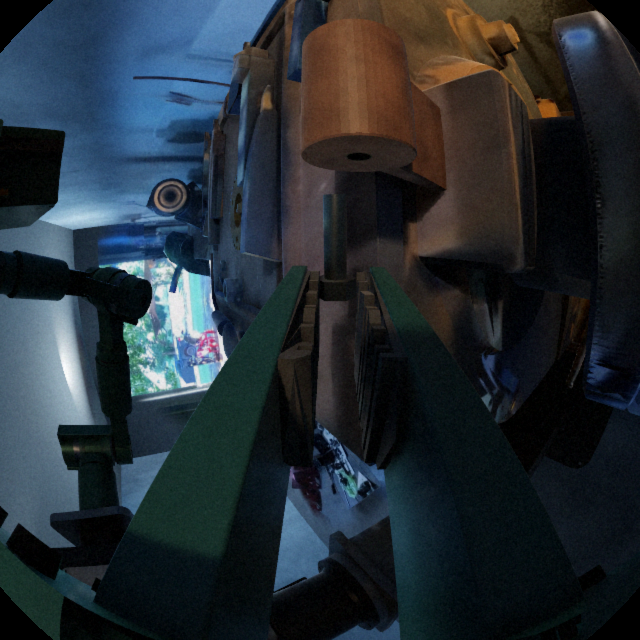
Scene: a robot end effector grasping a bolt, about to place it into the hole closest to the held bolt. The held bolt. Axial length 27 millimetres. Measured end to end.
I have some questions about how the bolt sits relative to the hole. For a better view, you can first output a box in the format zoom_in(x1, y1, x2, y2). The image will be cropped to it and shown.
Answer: zoom_in(180, 120, 420, 360)
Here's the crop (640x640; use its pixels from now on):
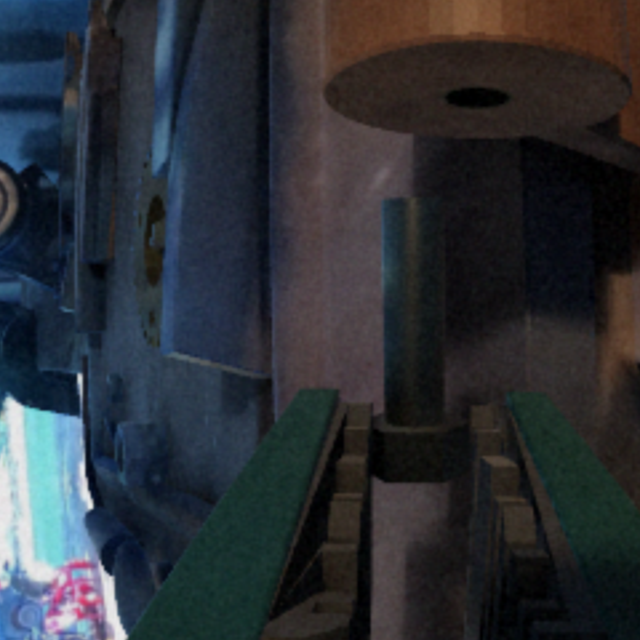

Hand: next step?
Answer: Tilt the bolt's rear end 8.6° nearer to the camera, pivoting on its leading end. Shift the bolt 6.5 mm to the right and 5.1 mm further from the camera. Then slide it straight in.

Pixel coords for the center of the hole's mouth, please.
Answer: (477, 98)

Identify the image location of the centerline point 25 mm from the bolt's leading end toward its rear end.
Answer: (414, 449)

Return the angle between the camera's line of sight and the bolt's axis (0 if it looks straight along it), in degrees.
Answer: 86.9°

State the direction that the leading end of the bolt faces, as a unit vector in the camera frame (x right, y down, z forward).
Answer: [-0.02, -0.93, -0.37]

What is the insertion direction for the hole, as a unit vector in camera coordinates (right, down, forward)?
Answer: [-0.01, -0.97, -0.23]

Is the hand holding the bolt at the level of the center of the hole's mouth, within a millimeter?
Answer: No

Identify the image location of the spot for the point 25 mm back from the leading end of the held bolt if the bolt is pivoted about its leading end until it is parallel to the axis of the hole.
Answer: (413, 457)

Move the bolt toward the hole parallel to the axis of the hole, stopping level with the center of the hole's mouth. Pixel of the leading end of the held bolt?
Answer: (411, 81)

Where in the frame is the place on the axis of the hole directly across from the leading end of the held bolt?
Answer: (479, 209)
